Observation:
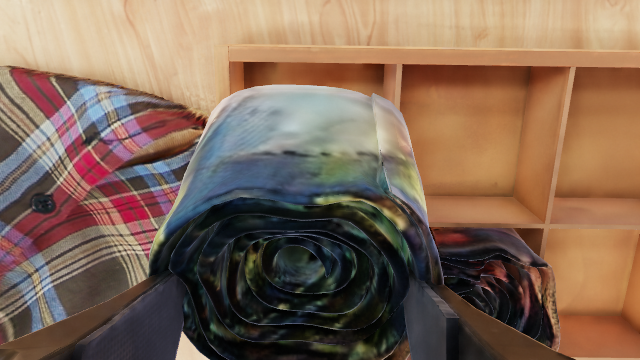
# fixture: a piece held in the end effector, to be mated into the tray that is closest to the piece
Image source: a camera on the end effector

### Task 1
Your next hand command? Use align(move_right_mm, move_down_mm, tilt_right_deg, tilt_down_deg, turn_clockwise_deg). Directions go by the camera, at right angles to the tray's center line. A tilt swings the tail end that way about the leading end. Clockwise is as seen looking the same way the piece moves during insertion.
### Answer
align(1.1, 0.0, 2, -20, 0)

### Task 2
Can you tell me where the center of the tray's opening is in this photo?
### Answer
[312, 145]

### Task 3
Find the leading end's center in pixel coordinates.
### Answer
[307, 176]

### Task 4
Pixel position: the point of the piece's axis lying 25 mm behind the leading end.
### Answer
[304, 219]

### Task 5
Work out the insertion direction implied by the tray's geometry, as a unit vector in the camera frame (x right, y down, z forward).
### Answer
[0.00, -0.29, 0.96]

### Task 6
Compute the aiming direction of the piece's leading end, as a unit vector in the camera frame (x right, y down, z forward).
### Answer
[0.03, -0.60, 0.80]

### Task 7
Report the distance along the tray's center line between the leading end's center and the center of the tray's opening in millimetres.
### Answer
Hard to tell when looking along the axis: probably 43 to 68 mm. A look from the side would settle it.

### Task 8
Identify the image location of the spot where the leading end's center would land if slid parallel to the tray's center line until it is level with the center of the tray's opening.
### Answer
[310, 145]

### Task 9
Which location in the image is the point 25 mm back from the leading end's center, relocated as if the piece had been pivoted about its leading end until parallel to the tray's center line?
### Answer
[306, 197]
